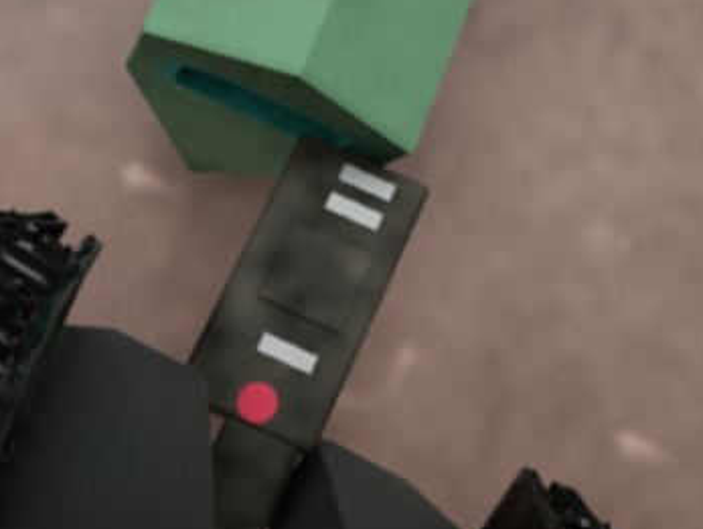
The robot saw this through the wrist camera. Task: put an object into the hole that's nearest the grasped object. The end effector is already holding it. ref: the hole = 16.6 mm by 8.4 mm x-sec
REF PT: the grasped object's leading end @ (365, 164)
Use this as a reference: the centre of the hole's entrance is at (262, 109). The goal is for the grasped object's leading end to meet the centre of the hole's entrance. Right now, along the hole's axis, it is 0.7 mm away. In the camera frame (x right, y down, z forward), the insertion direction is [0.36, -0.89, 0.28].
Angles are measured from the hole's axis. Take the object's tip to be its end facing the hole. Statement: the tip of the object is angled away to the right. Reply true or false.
true
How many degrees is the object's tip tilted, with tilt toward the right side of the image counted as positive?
4°
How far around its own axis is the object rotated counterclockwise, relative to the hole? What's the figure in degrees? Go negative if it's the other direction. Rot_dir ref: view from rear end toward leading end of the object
14
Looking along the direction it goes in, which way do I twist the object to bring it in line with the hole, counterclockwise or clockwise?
Twist it 14° clockwise.
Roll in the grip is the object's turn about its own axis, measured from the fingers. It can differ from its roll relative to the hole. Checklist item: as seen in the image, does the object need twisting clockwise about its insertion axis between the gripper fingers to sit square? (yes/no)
Yes
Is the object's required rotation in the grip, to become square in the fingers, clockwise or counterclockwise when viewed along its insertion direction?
Clockwise
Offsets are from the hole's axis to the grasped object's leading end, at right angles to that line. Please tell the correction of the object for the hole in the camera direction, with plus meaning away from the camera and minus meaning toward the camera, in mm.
-1.9 mm
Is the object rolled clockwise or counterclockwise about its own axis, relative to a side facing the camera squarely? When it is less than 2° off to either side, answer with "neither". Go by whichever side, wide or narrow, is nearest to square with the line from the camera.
counterclockwise
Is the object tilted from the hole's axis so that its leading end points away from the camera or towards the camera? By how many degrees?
away, 6°
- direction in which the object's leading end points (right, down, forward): [0.40, -0.83, 0.38]
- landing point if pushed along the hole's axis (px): (367, 157)
